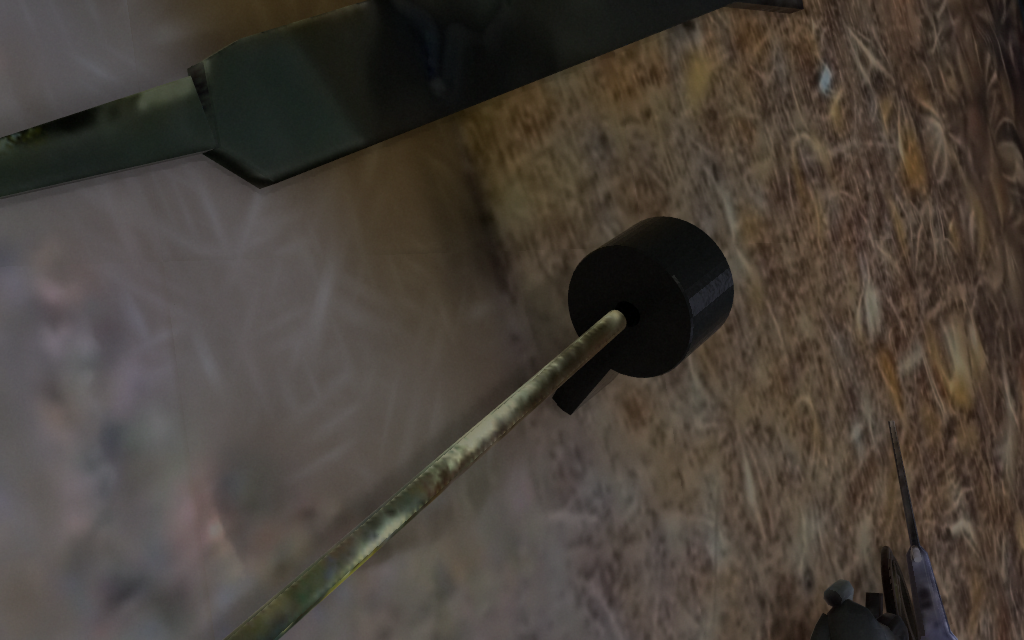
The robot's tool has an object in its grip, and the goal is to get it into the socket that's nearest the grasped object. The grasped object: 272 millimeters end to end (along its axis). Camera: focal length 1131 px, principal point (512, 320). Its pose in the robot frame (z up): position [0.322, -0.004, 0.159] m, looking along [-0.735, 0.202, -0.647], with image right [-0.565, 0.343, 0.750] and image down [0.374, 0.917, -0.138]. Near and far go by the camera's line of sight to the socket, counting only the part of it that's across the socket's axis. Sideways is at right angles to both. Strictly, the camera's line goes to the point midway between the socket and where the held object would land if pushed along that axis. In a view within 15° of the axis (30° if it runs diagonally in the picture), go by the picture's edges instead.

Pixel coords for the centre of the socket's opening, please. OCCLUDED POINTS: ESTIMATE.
(627, 313)
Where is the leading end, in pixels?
(617, 320)
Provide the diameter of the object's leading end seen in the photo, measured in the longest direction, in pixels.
23 px
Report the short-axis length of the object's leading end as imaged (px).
17 px
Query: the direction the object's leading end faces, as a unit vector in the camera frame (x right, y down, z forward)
[0.60, -0.40, 0.69]
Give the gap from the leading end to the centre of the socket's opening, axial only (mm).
2 mm
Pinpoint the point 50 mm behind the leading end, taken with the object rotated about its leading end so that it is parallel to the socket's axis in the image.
(472, 429)
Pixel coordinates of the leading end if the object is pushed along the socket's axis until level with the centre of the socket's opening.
(621, 316)
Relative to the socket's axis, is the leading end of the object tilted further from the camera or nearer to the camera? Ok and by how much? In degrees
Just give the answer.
Nearer, 3.6 degrees
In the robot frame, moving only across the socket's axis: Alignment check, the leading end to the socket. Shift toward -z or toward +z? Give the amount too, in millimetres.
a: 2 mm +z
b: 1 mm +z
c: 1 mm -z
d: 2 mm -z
a
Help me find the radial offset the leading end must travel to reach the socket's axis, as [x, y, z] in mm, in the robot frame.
[0.0, -0.4, 1.6]
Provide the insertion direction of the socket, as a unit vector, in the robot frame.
[-1.00, 0.00, 0.00]
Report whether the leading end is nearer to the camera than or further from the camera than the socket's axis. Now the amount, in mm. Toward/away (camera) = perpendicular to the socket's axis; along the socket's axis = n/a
Further, 2 mm
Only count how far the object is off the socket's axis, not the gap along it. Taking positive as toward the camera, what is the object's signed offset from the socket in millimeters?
-2 mm
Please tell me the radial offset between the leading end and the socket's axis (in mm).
2 mm
